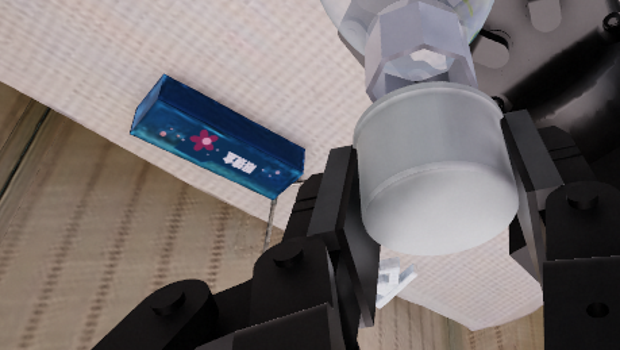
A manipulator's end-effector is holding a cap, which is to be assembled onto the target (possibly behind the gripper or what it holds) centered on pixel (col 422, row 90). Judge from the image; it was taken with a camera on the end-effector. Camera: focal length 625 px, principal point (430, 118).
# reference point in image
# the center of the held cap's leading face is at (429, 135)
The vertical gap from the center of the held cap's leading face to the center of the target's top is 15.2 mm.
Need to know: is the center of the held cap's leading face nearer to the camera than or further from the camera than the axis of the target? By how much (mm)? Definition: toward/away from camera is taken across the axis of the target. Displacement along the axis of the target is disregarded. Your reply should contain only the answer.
Further, 0.5 mm
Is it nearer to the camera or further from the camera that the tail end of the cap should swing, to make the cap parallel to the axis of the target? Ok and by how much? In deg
Nearer, 5 degrees
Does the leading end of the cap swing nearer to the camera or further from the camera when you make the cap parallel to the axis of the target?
Further
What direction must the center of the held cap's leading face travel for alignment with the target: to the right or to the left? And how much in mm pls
Left, 0.3 mm
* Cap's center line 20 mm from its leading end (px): (441, 210)
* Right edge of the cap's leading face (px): (504, 125)
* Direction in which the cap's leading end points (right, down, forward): [-0.12, -0.73, 0.67]
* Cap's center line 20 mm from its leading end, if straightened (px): (437, 205)
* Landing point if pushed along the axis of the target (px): (424, 91)
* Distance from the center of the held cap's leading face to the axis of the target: 0.6 mm
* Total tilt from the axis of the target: 5 degrees
